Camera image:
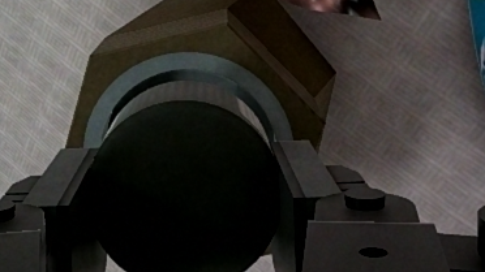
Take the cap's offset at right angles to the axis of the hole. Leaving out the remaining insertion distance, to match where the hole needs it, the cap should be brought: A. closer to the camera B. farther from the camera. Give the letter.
B
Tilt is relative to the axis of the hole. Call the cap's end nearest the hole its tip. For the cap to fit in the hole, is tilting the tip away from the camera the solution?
No
